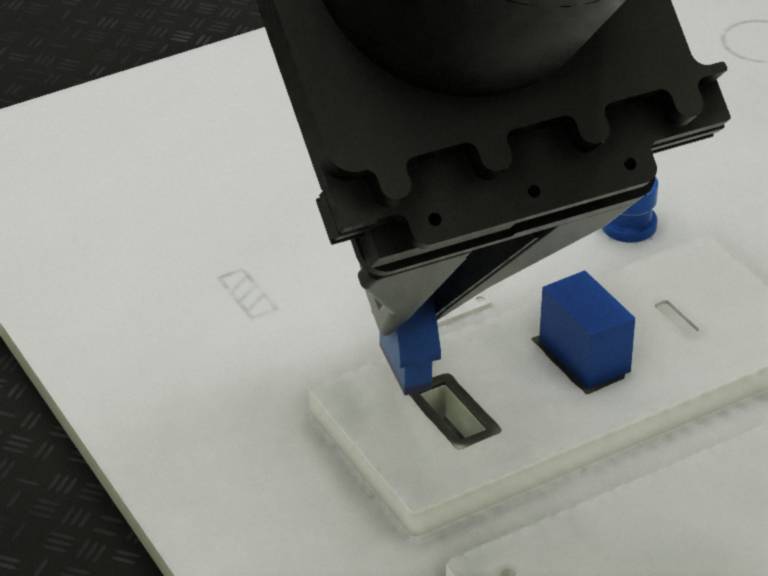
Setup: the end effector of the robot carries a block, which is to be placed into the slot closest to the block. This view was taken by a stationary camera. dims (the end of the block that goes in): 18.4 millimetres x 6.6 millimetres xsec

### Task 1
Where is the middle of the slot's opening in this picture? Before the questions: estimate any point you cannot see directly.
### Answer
(452, 410)

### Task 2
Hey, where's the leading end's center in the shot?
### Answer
(405, 367)

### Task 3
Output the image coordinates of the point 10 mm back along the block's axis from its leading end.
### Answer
(405, 333)

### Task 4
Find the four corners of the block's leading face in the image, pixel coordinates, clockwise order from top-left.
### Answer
(379, 345), (406, 339), (432, 389), (404, 395)

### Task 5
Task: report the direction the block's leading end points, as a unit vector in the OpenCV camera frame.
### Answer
[0.00, 0.78, 0.62]

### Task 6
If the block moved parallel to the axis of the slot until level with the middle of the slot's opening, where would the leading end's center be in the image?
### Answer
(406, 410)

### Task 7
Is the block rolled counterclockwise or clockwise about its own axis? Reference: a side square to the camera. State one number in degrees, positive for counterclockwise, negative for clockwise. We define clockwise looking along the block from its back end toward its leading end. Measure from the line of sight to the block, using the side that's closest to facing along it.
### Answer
19

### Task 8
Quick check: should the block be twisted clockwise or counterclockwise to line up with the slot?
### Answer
counterclockwise

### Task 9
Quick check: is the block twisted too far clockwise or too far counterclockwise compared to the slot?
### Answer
clockwise

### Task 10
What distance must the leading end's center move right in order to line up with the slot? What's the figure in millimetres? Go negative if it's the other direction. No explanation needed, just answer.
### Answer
11

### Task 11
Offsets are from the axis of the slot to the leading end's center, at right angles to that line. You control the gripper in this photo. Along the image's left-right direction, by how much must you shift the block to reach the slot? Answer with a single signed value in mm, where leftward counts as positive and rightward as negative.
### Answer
-11 mm

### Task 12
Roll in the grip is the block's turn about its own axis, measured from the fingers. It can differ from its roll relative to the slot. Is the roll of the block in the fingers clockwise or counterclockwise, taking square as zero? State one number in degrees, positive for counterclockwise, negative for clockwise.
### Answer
-6

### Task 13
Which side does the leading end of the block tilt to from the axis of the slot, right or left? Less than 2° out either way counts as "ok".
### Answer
ok

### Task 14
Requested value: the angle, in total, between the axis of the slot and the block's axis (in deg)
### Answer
1°
